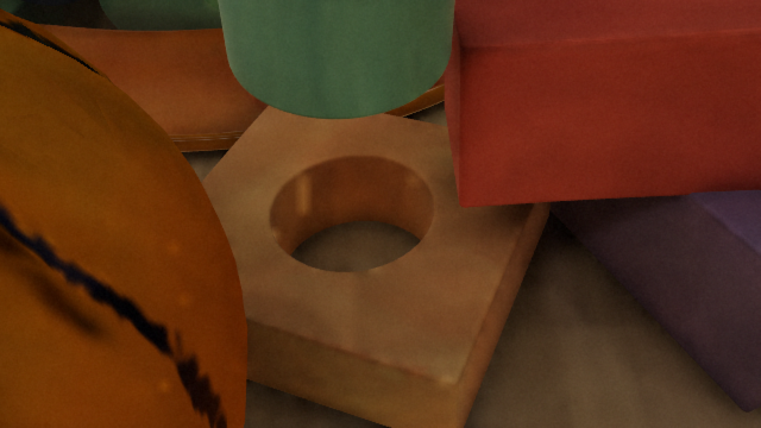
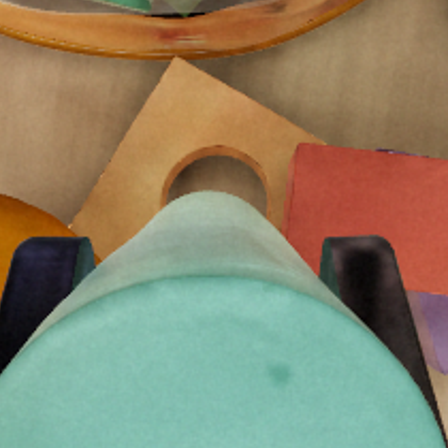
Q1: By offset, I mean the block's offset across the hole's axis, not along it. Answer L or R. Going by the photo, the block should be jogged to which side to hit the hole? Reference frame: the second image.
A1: R
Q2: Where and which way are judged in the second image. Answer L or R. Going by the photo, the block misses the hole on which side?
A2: L
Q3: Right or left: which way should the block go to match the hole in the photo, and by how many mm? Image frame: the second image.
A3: Right, 1 mm
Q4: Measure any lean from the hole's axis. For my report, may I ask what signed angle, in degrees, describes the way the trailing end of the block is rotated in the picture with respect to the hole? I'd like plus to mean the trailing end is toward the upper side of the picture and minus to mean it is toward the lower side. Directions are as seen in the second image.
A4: -7°
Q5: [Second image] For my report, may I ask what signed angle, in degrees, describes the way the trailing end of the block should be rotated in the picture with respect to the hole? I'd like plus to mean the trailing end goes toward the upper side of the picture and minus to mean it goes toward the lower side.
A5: +7°
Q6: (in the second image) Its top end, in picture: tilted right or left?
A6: right
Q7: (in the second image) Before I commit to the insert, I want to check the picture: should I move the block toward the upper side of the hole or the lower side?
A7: Move it toward the upper side in the picture.
